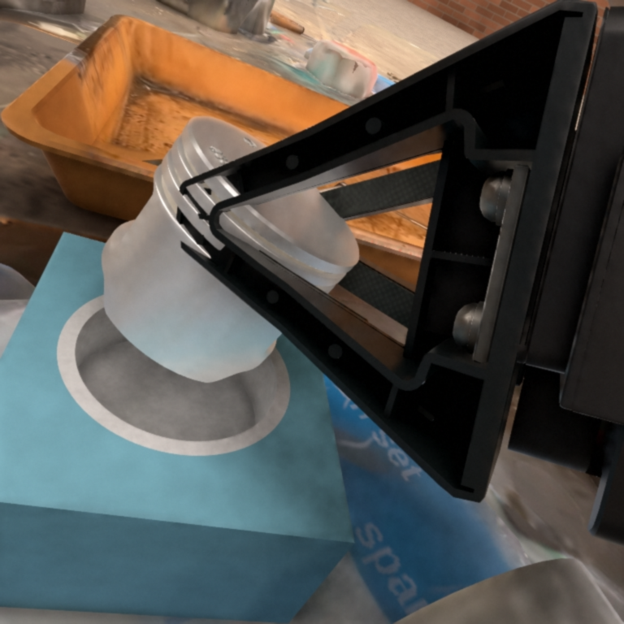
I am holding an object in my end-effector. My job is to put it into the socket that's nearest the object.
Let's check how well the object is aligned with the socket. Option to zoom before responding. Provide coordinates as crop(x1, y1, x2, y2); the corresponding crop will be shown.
crop(0, 120, 380, 500)
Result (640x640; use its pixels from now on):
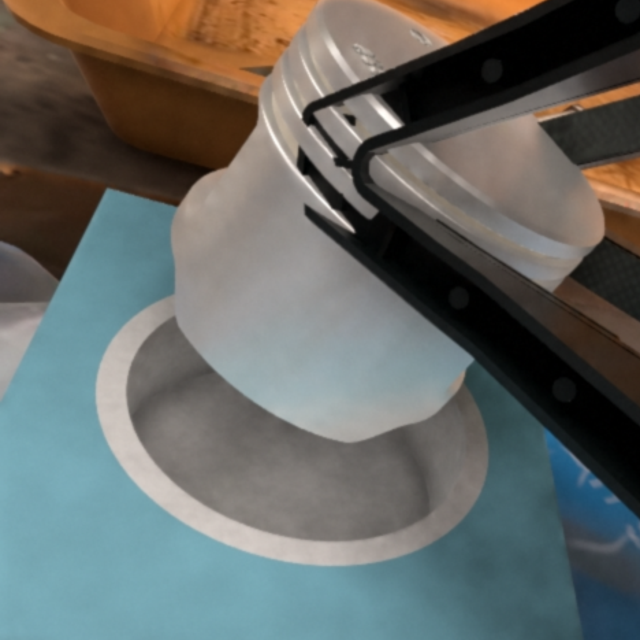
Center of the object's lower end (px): (308, 317)
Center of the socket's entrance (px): (308, 403)
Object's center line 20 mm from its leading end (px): (375, 235)
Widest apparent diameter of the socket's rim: 348 px
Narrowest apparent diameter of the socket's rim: 234 px
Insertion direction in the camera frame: [-0.39, 0.75, 0.53]
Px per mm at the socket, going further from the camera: 4.0
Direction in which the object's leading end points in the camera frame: [-0.64, 0.66, 0.39]
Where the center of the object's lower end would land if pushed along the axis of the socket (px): (293, 361)
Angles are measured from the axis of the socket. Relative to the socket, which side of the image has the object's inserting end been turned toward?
Left
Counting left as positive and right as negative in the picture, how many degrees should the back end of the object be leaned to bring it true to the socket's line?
17°
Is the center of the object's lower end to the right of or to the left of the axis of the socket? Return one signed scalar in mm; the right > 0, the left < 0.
-5
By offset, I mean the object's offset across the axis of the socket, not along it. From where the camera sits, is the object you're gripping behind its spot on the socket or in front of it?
Behind
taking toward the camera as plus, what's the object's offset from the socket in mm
-9 mm
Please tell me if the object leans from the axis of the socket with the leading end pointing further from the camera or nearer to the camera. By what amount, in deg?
4° nearer
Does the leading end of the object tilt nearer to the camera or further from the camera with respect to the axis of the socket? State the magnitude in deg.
4° nearer
